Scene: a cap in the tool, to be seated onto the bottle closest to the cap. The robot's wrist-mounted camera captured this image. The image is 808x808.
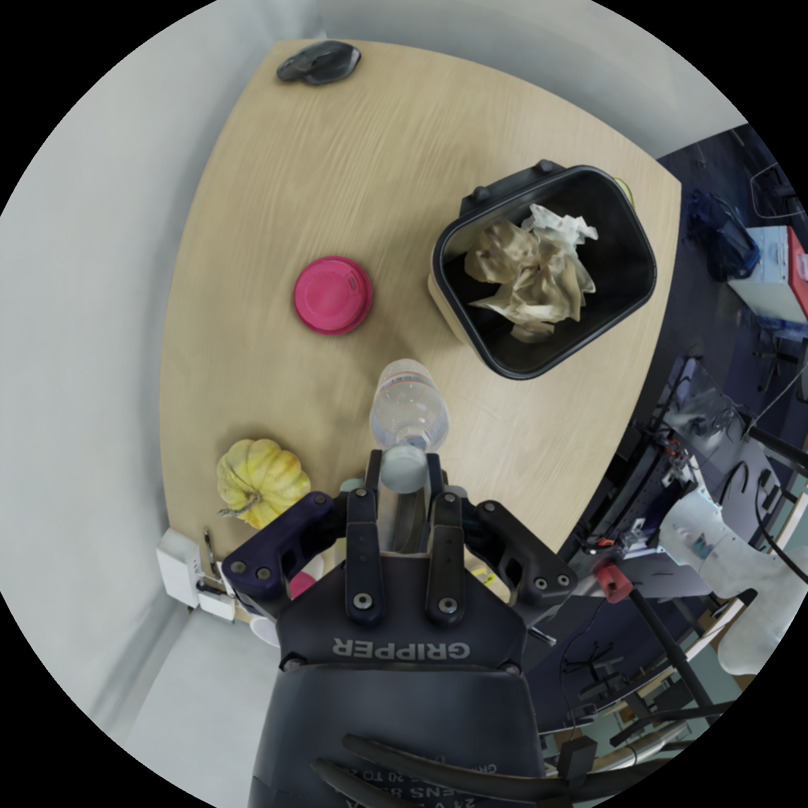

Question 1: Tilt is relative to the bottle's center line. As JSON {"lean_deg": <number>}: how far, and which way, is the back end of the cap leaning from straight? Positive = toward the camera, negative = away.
{"lean_deg": -7}
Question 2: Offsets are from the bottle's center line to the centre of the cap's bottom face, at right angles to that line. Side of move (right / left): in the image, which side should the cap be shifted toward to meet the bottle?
Right
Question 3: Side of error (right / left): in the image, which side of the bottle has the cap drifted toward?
Left
